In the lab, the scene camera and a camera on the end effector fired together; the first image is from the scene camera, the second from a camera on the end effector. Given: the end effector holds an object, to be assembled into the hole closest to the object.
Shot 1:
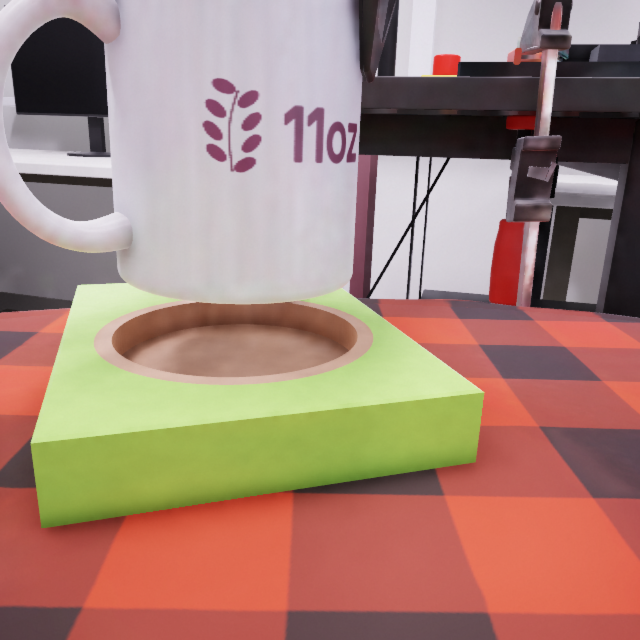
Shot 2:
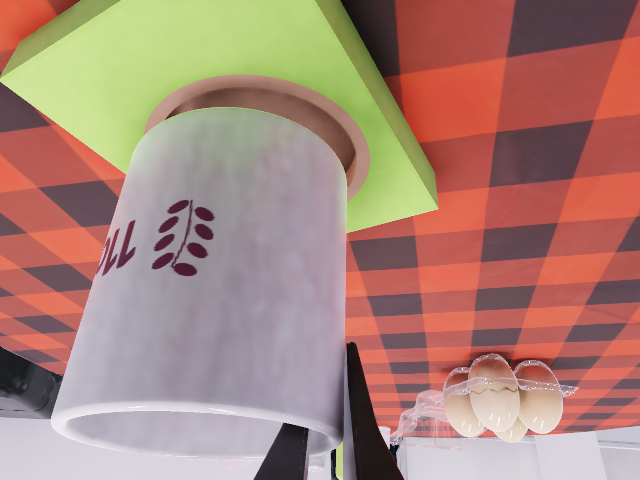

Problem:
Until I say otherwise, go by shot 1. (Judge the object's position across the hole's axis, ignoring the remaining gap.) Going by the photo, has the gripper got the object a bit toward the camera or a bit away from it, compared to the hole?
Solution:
A bit away from the camera, 10.8 mm.

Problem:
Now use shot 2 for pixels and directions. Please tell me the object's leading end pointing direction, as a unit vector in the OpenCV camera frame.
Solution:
[0.02, -0.85, 0.53]

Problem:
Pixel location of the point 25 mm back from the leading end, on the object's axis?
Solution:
(234, 234)

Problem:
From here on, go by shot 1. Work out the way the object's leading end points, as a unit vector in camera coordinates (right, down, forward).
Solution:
[-0.05, 0.95, 0.31]

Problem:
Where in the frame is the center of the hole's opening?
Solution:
(238, 331)

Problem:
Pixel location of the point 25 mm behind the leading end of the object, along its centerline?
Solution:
(239, 206)

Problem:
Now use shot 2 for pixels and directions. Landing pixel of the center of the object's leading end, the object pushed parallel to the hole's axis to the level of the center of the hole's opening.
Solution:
(247, 147)

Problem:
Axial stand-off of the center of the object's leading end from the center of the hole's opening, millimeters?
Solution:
17.9 mm

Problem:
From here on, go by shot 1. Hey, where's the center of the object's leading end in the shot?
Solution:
(238, 275)

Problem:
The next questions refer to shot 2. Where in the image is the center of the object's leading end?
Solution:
(242, 181)

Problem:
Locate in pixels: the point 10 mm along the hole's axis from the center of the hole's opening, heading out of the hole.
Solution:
(255, 182)

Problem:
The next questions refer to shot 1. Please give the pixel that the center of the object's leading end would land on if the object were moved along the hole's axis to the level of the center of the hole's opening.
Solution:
(238, 322)

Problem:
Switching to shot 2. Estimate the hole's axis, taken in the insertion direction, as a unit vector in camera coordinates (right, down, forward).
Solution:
[0.04, -0.85, 0.53]

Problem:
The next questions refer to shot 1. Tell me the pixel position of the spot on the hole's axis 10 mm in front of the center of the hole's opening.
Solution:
(237, 304)

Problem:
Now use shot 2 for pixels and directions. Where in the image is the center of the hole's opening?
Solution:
(258, 164)

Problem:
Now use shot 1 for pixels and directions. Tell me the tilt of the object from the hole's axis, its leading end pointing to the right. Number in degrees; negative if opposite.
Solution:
-1

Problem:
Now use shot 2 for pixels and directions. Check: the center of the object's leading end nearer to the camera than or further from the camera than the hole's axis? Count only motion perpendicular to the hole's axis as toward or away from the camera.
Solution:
nearer

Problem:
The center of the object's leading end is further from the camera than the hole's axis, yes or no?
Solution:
no
